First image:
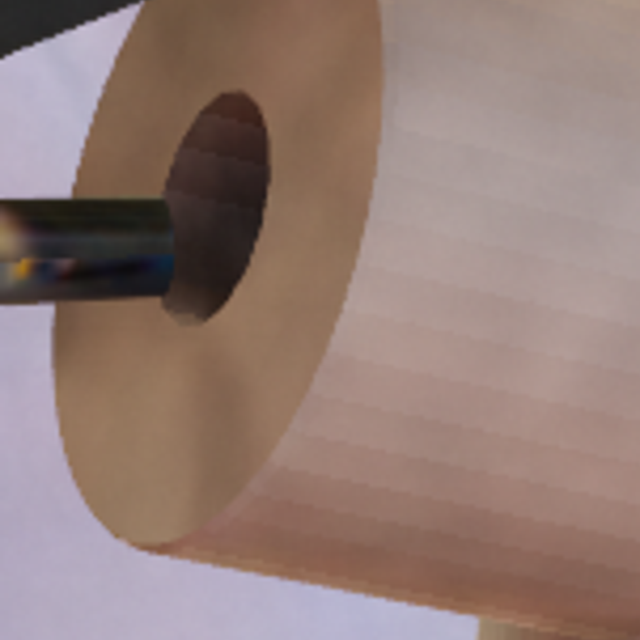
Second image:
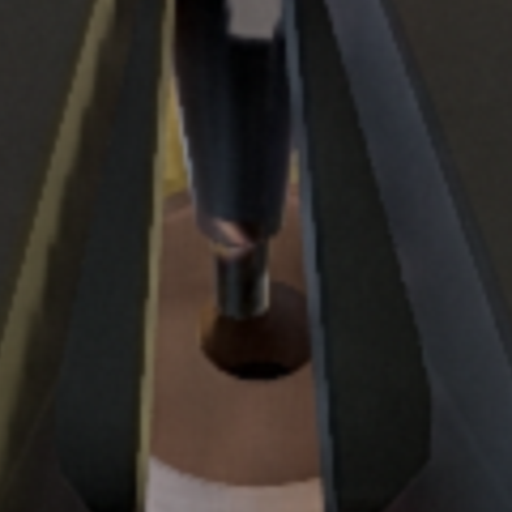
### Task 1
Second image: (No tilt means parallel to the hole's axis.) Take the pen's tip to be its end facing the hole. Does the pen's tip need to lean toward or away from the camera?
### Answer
It needs to lean away from the camera.
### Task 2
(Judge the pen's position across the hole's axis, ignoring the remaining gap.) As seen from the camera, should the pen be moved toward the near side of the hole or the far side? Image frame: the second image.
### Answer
near
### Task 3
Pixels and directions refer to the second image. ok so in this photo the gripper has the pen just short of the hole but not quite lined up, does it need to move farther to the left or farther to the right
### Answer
farther to the right
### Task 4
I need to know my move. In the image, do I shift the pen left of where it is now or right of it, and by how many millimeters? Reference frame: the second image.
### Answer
Right of it, 1.8 mm
